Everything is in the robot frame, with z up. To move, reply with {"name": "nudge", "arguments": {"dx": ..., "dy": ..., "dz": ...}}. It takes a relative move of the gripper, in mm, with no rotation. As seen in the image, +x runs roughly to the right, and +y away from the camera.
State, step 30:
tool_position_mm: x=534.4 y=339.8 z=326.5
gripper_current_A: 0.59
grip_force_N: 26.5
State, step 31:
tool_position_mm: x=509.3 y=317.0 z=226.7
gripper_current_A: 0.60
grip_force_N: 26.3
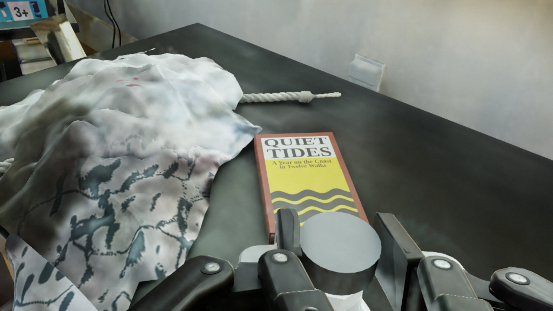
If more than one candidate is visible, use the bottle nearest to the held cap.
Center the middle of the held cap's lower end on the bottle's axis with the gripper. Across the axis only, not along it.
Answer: {"name": "nudge", "arguments": {"dx": 1.0, "dy": 3.4, "dz": 0.0}}

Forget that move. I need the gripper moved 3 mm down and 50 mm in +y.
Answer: {"name": "nudge", "arguments": {"dx": 0.0, "dy": 50.0, "dz": -3.0}}

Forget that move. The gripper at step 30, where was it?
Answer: x=534.4 y=339.8 z=326.5
